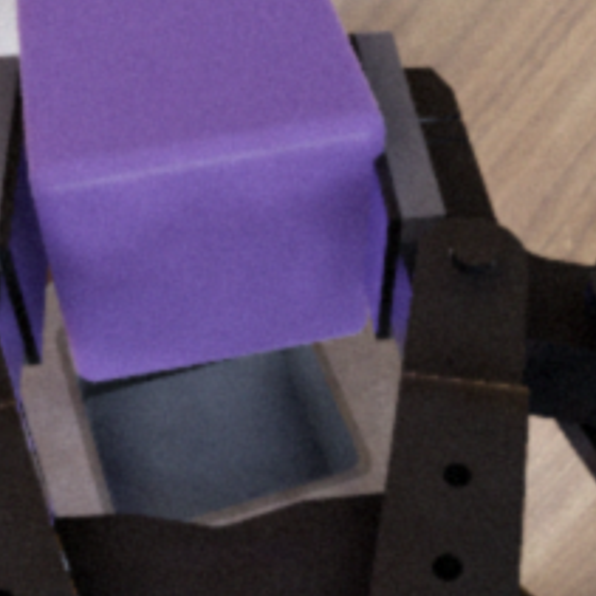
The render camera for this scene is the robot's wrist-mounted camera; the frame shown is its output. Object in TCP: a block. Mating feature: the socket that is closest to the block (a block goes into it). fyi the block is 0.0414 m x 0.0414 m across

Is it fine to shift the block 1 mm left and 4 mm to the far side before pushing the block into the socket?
Not yet. That move goes the wrong way. Swing the block's tail end 3.4° to the near side, pivoting on its leading end. Roll it 6.0° counterclockwise, as seen from its tail end. Shift the block 1 mm left and 4 mm to the near side. Then slide it straight in.

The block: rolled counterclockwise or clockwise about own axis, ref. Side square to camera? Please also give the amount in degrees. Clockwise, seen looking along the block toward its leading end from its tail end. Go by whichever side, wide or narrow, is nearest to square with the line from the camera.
counterclockwise, 6.5°

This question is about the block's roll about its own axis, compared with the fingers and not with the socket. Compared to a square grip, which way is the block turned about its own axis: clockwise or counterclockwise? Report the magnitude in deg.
counterclockwise, 7.4°

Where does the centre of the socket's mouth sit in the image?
(206, 398)

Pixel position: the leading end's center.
(200, 254)

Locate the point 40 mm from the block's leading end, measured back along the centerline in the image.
(183, 46)

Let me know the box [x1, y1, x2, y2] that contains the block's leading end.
[54, 141, 368, 390]

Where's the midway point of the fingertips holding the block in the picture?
(192, 117)

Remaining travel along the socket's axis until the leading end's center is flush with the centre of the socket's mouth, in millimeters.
37 mm

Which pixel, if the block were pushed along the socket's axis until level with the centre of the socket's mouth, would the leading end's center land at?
(209, 380)
